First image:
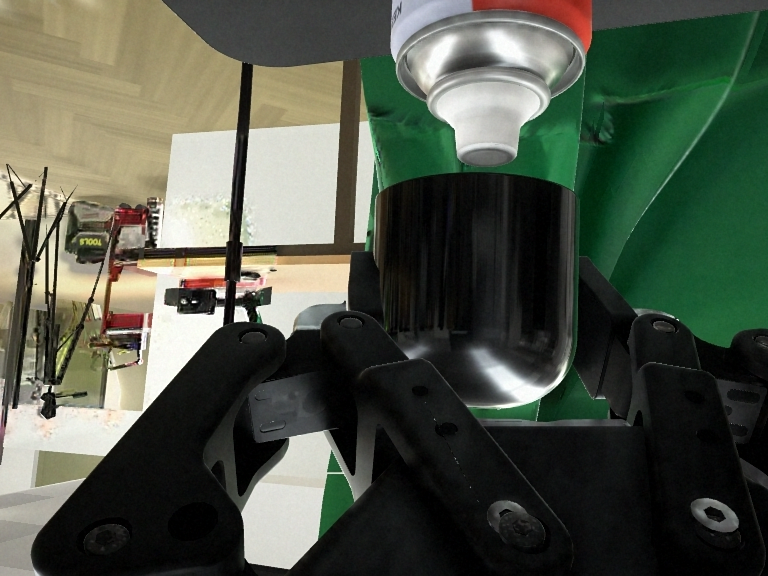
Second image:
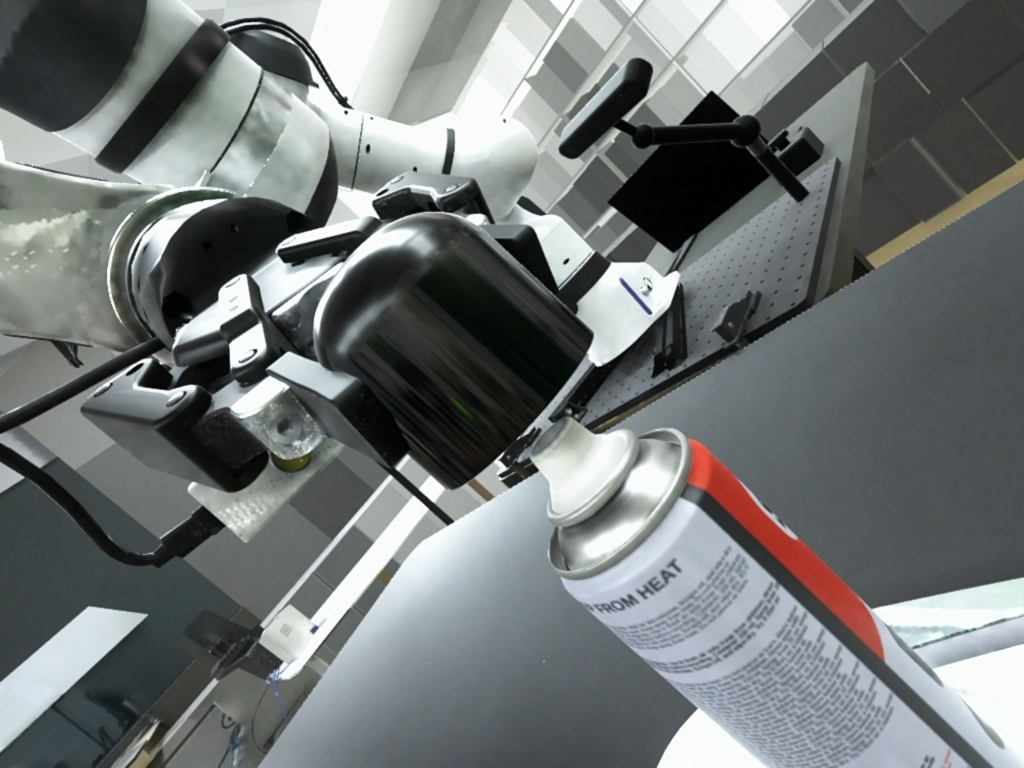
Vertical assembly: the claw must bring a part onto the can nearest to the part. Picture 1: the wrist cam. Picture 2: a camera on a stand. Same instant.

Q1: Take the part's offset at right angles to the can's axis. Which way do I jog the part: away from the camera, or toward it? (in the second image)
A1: away
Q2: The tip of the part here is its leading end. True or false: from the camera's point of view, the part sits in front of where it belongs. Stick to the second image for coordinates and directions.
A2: True
